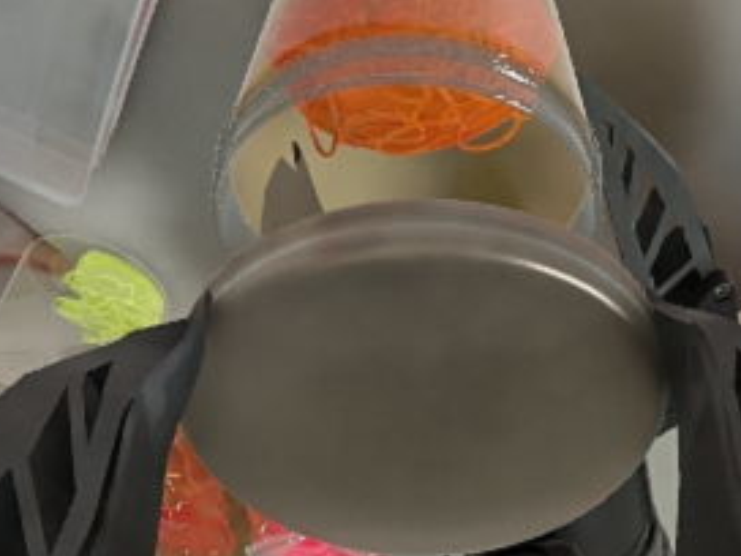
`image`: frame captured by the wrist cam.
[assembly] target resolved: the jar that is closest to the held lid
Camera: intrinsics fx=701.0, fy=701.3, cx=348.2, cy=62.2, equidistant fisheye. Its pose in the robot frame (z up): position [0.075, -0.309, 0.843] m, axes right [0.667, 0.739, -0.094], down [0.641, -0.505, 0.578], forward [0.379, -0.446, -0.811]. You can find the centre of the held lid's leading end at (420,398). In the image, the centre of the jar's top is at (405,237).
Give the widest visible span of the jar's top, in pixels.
393

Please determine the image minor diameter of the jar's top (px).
264

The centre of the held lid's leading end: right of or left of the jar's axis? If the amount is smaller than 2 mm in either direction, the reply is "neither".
Right

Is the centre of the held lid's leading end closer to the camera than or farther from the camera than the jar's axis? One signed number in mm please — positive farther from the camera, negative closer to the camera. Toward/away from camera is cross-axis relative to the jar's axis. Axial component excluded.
0.8

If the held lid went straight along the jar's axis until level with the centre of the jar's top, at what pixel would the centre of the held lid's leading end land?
(425,240)

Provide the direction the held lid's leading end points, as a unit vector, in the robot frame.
[0.19, -0.17, -0.97]

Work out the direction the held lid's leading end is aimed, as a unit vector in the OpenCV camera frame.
[0.10, -0.35, 0.93]

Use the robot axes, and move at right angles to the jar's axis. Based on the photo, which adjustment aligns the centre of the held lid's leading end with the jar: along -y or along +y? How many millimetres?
2.7 mm -y

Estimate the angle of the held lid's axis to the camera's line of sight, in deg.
48

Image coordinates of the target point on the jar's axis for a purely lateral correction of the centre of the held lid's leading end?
(396,395)

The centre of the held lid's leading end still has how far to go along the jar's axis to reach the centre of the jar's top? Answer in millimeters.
36.4 mm

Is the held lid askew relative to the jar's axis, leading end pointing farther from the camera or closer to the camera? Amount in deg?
15° farther

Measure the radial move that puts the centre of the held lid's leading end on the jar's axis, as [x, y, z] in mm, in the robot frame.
[-3.3, -2.7, 0.0]
